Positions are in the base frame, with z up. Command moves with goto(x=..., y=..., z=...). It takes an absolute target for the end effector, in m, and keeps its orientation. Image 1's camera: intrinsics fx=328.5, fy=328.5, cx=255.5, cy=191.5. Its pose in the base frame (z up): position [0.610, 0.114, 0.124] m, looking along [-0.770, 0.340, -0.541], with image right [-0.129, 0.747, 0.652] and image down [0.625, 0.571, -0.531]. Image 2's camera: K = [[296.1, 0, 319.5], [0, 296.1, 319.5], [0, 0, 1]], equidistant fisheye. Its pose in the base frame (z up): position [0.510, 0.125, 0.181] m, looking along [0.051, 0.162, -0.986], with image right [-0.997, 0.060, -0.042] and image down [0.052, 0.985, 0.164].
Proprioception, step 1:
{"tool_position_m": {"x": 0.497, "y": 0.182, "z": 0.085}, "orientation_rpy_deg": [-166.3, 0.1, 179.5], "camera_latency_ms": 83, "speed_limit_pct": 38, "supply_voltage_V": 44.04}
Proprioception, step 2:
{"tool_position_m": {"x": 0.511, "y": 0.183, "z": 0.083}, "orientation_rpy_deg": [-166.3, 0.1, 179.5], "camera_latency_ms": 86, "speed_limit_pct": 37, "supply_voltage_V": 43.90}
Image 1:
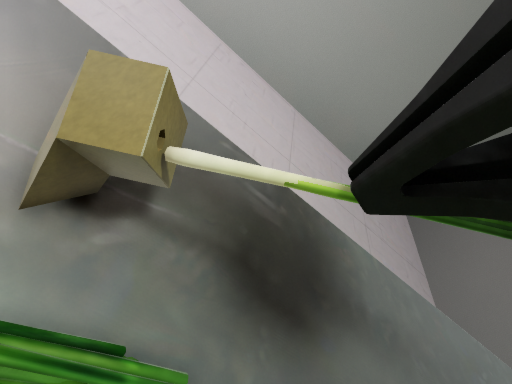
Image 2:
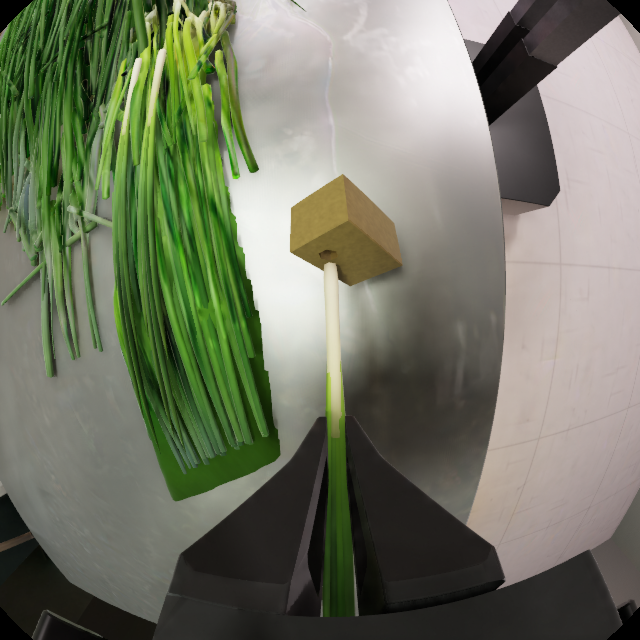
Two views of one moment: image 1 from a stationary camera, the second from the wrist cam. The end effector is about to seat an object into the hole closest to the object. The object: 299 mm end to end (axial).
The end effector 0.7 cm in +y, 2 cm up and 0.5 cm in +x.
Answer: goto(x=0.516, y=0.190, z=0.103)
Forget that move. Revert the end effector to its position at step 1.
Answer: goto(x=0.497, y=0.182, z=0.085)
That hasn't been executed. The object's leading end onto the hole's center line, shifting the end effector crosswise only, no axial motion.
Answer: goto(x=0.512, y=0.180, z=0.088)
